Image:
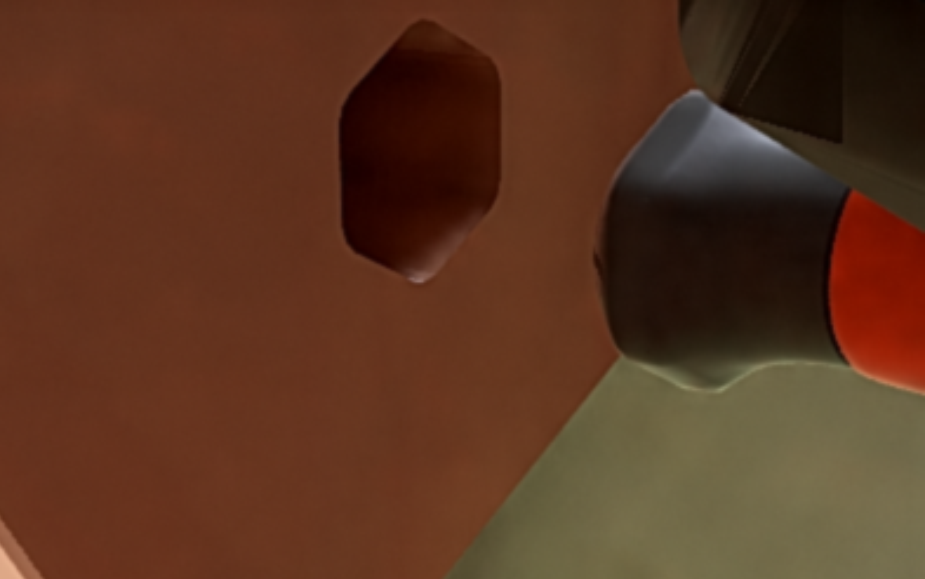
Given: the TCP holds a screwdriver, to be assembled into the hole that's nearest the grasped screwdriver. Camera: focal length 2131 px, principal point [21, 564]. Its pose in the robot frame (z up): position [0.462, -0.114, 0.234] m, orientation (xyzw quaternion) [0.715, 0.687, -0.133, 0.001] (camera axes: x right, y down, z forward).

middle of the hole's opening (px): [422, 153]
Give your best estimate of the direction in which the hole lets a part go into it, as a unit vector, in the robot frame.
[-0.40, -0.73, -0.55]
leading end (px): [648, 238]
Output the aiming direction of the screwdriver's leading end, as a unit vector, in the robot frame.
[-0.34, -0.77, -0.54]
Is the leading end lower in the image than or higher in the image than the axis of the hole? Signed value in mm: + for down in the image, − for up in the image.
3.2
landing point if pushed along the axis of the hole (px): [296, 181]
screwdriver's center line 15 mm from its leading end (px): [891, 260]
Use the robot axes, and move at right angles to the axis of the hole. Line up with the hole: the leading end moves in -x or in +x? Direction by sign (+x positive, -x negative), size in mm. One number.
-4.4
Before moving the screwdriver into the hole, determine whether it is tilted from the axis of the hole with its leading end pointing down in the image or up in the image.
down
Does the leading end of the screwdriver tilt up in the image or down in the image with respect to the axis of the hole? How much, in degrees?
down, 4°
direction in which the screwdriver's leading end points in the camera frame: [-0.66, -0.19, 0.73]
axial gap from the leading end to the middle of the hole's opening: 28.8 mm
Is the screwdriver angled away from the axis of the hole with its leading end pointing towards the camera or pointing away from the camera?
towards
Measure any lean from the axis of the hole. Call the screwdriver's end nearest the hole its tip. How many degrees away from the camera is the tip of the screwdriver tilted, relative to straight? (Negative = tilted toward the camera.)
-2°
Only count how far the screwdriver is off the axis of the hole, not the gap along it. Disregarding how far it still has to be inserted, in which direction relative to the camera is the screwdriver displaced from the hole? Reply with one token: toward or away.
toward
